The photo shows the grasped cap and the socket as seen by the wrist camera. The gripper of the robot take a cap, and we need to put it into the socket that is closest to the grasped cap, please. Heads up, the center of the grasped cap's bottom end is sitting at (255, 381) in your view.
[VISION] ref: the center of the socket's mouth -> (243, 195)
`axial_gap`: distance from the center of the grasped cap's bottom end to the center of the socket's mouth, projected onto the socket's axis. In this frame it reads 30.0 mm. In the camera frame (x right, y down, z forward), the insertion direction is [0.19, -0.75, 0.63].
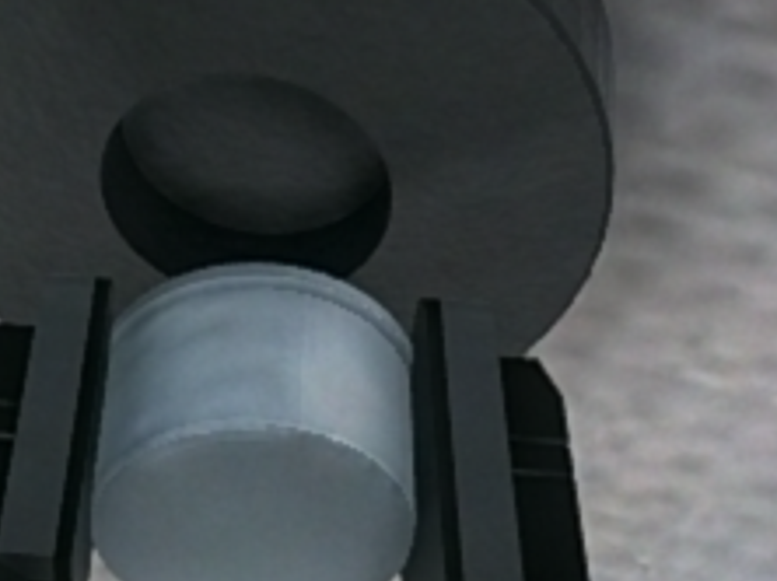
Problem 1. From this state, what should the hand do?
Swing the cap's tail end 6° to the left and 2° away from the viewer, pivoting on its leading end. Move the cap 6 mm to the left and 1 mm away from the viewer. Then push it straight in.
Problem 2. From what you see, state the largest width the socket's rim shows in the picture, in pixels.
295
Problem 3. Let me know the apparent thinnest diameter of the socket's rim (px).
225
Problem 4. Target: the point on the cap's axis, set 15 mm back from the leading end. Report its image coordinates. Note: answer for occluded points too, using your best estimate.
(252, 488)
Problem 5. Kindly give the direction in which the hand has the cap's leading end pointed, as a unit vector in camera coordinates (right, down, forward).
[0.08, -0.74, 0.66]
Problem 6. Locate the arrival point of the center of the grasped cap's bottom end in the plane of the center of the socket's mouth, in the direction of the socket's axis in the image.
(291, 198)
